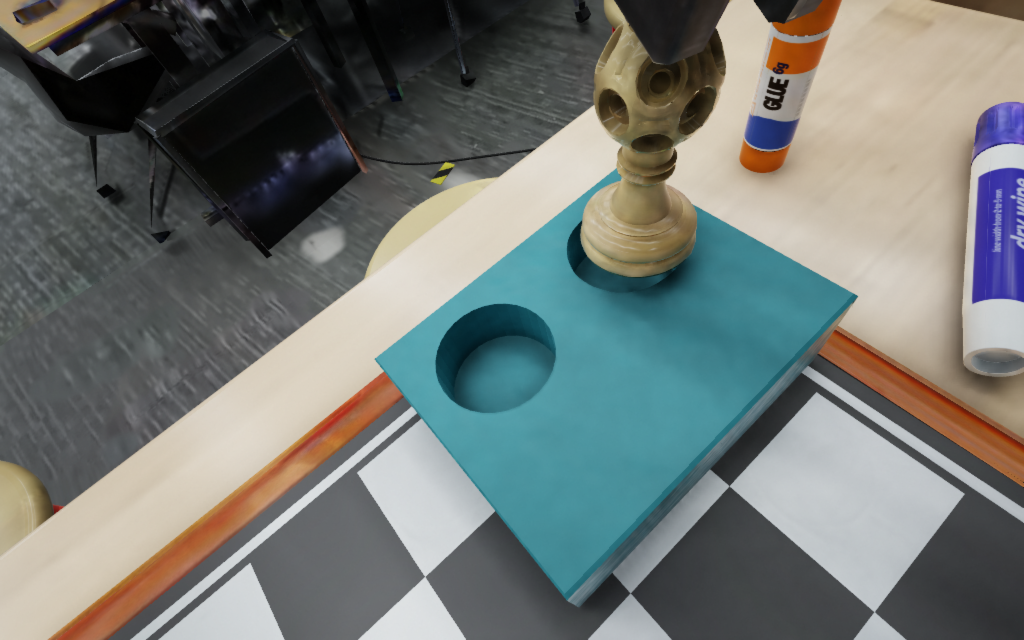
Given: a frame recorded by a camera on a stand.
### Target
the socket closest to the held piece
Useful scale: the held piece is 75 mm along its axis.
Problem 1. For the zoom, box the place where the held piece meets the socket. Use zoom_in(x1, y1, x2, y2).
zoom_in(480, 0, 920, 440)
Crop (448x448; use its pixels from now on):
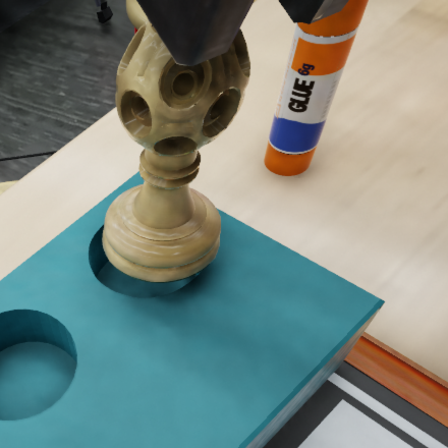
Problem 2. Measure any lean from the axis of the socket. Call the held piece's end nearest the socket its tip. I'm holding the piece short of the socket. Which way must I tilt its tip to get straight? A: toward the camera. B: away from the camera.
B
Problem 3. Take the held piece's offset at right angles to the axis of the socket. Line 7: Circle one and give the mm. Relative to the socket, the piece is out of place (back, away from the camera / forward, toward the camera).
Forward, toward the camera, 2.7 mm
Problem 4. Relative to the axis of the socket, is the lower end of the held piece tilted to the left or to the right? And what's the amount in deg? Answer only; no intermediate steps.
Left, 3°
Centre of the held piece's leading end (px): [159, 241]
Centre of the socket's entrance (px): [145, 250]
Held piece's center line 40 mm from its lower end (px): [175, 103]
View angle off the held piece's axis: 44°
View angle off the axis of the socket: 40°
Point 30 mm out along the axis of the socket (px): [146, 167]
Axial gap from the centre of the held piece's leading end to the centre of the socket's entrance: 6.9 mm
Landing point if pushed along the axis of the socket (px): [158, 257]
